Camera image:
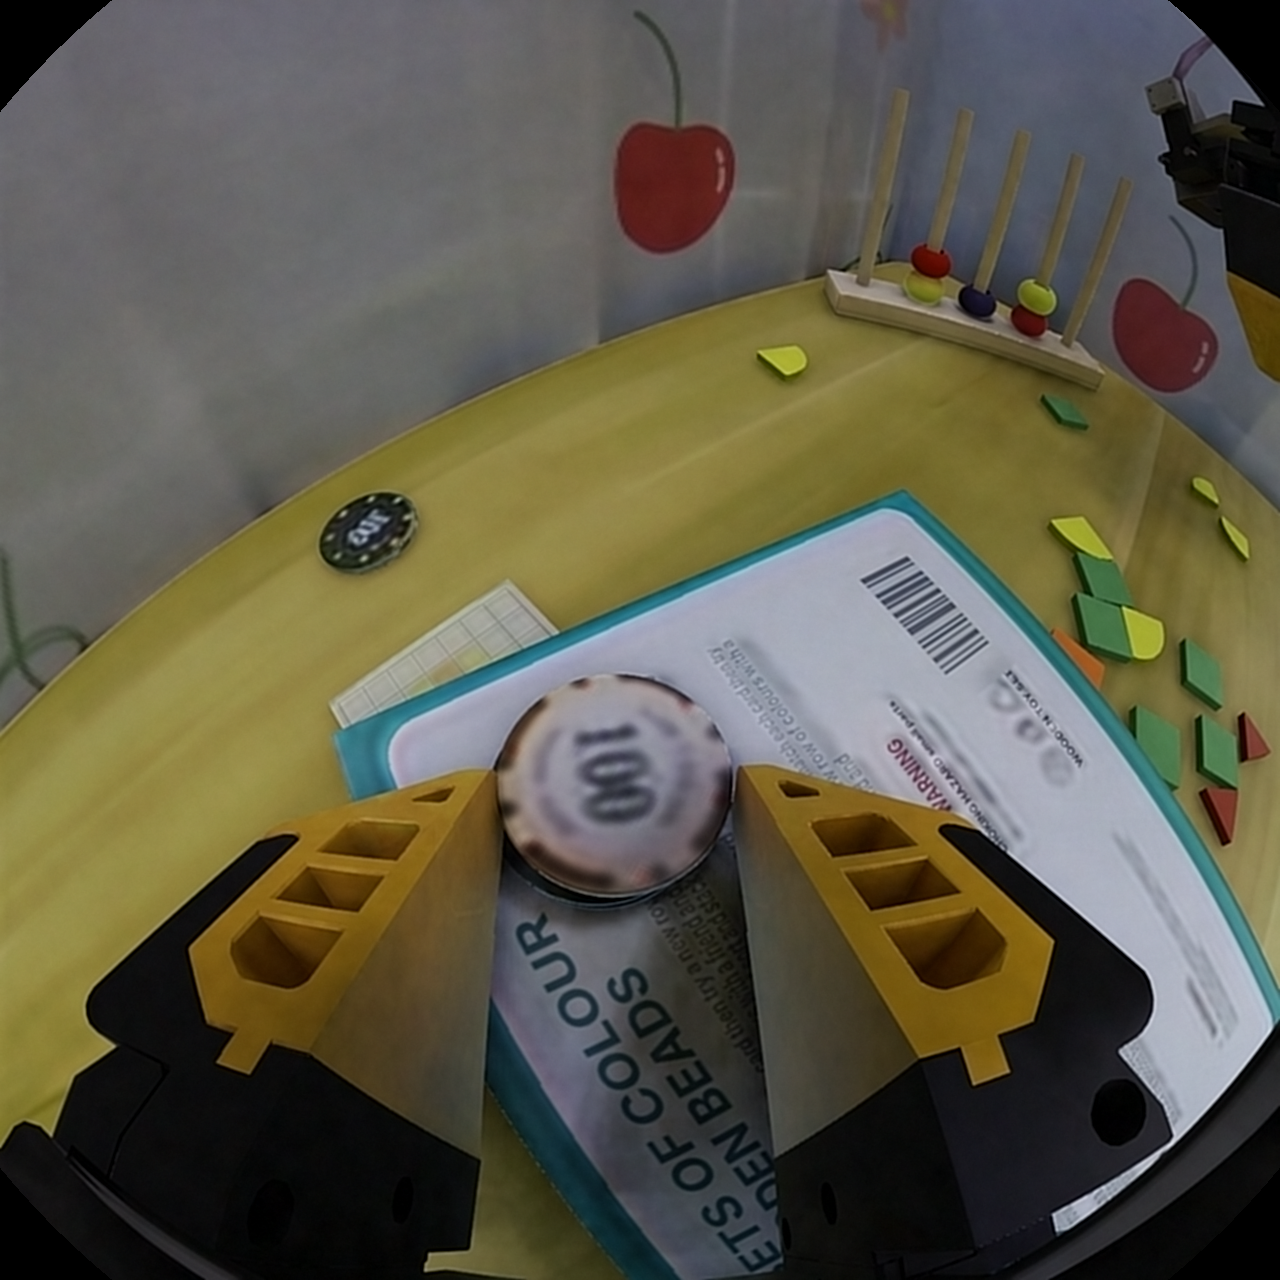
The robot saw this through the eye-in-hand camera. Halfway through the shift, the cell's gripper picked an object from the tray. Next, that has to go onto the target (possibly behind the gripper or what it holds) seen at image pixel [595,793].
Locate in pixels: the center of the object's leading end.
(613, 782)

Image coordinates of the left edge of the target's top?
(485, 806)

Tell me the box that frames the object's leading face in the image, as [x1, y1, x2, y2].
[499, 682, 730, 897]

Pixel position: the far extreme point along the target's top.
(582, 695)

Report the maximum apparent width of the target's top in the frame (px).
221 px

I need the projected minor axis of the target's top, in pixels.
207 px

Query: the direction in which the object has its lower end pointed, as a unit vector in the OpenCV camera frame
[0.01, 0.56, 0.83]

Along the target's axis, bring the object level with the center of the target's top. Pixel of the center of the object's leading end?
(614, 791)

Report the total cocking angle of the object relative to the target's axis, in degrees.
1 degree
